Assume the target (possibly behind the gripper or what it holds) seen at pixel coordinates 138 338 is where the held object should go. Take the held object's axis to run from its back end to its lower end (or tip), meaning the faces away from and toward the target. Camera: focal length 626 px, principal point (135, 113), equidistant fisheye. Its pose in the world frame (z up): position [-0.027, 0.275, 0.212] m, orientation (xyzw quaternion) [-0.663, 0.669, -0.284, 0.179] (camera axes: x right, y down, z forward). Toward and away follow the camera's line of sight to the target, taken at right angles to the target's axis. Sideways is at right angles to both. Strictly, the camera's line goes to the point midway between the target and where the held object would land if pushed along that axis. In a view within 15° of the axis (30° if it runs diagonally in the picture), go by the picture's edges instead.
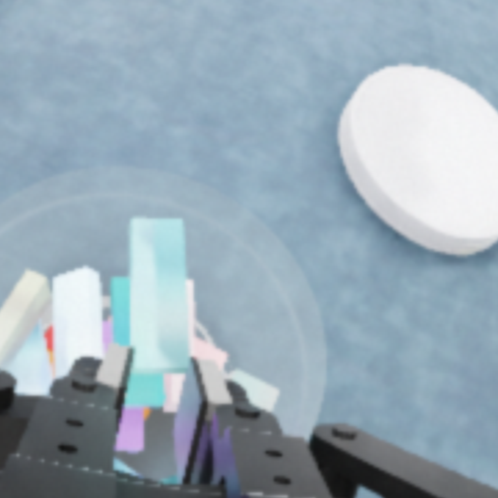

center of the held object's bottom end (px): (156, 298)
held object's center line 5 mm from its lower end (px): (158, 293)
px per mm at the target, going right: 3.2
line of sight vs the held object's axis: 18.0°
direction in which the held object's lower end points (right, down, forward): [-0.10, 0.55, 0.83]
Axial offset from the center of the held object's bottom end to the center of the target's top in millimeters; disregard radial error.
Hard to tell from this far: roughly 20 to 41 mm. A closer look would help.
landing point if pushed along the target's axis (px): (140, 332)
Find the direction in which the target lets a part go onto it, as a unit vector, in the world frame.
[0.00, 0.00, -1.00]
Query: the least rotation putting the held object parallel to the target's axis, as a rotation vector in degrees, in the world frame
[3, 5, 0]
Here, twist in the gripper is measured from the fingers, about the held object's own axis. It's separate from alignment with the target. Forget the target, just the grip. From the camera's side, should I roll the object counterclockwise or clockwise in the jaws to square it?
clockwise
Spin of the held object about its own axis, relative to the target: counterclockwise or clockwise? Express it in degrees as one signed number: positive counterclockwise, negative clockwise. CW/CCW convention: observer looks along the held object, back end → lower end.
-1.7
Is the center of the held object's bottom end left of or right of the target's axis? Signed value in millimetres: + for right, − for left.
0.0
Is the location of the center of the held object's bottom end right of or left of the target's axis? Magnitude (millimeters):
0.0 mm
